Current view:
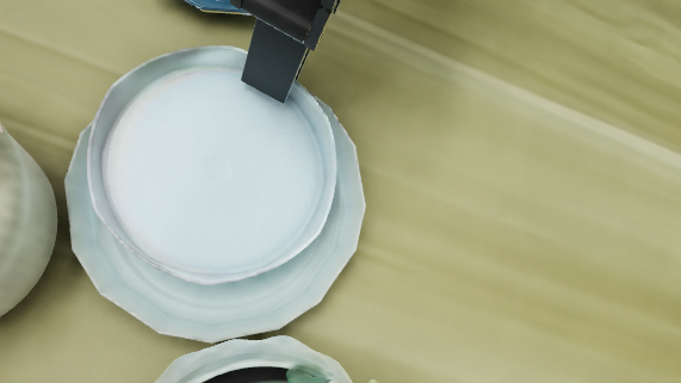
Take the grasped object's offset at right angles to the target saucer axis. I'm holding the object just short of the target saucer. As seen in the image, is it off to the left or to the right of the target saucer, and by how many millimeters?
To the left, 3.3 mm
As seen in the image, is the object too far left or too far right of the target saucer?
Too far left
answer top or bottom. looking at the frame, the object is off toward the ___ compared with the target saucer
top
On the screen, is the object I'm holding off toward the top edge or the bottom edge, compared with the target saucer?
top
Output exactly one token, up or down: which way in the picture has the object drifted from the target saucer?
up
